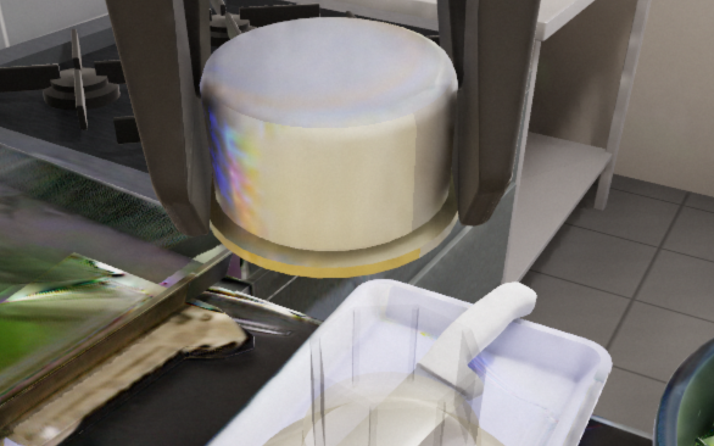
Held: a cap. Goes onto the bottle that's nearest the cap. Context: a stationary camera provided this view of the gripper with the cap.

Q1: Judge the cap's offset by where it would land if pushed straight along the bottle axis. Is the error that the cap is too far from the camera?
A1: Yes
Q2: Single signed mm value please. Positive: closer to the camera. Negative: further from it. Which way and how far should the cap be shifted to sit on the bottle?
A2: 4.3
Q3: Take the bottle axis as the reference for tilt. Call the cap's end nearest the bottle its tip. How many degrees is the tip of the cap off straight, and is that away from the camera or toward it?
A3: 6°, away from the camera
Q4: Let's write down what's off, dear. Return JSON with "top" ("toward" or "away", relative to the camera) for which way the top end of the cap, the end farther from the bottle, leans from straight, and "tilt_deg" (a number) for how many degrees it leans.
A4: {"top": "toward", "tilt_deg": 6}
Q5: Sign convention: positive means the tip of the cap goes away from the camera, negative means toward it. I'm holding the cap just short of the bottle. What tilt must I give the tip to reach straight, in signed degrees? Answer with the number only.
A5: -6
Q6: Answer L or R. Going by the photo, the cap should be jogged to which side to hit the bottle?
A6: R
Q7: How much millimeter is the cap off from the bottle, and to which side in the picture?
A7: 9.1 mm to the left
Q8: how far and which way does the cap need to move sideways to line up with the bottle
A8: 9.1 mm right
